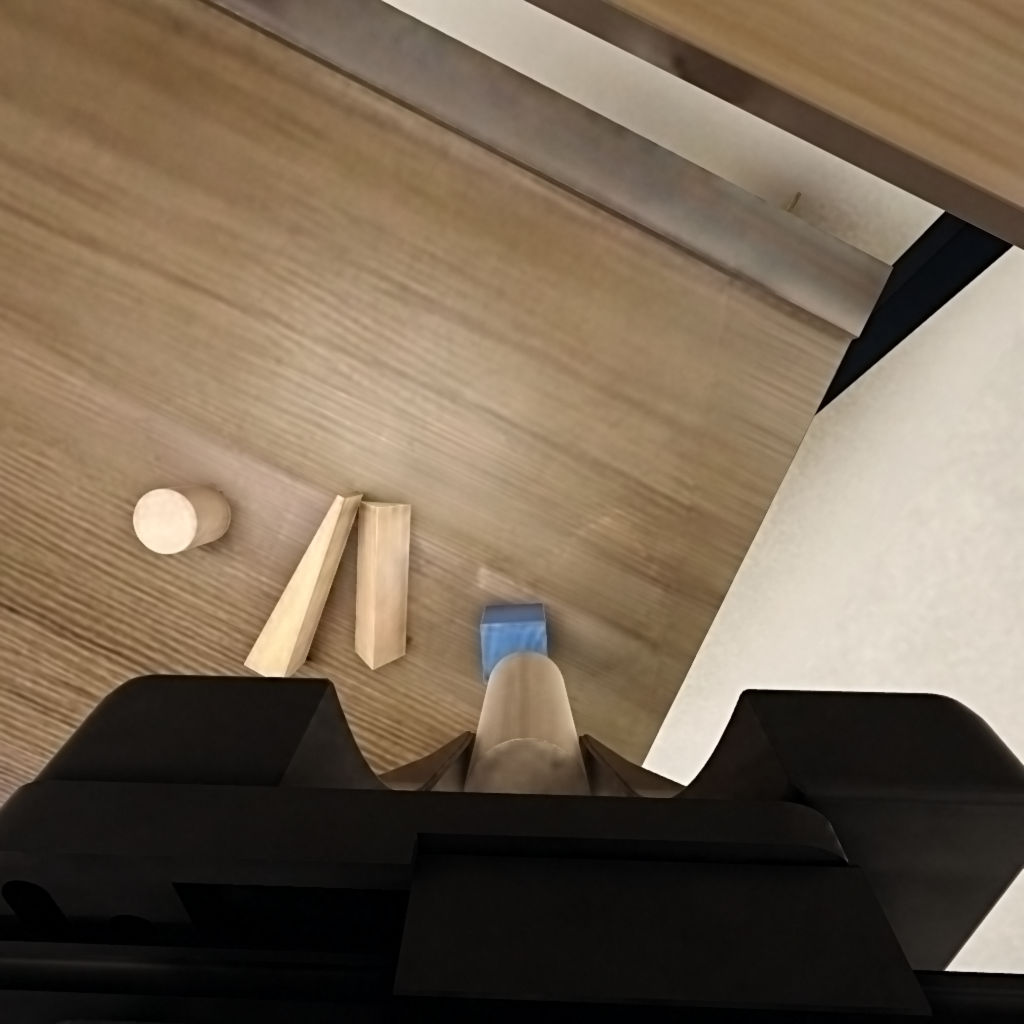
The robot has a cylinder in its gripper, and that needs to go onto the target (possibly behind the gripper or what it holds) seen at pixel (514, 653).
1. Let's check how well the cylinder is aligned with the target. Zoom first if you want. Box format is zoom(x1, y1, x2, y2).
zoom(360, 540, 800, 980)
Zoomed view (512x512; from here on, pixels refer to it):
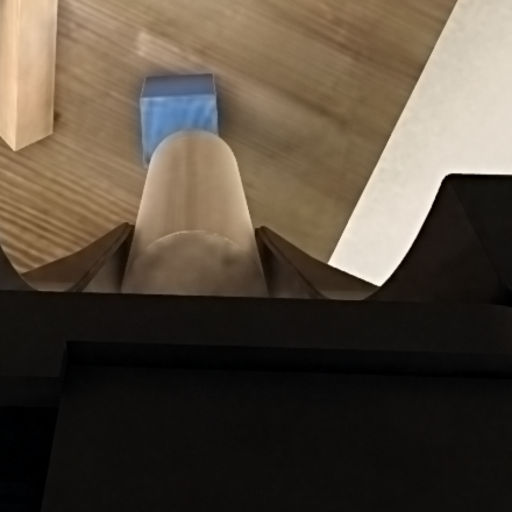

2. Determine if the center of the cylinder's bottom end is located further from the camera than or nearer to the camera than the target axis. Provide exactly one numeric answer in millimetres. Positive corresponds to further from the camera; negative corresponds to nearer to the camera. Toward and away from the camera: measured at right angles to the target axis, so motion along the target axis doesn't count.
+0.3

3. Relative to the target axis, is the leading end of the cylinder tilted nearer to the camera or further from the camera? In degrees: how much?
further, 7.3°
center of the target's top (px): [179, 132]
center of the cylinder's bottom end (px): [193, 173]
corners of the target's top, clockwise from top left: [139, 97], [216, 93], [220, 166], [143, 170]
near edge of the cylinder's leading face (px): [193, 128]
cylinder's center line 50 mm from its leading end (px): [193, 230]
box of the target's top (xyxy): [139, 93, 220, 170]
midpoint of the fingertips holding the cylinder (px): [189, 239]
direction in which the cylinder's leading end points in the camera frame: [0.02, 0.02, 1.00]
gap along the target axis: 36.7 mm
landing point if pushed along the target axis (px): [192, 132]
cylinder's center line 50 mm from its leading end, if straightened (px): [194, 255]
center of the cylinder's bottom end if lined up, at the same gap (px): [178, 171]
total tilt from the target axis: 7.3°
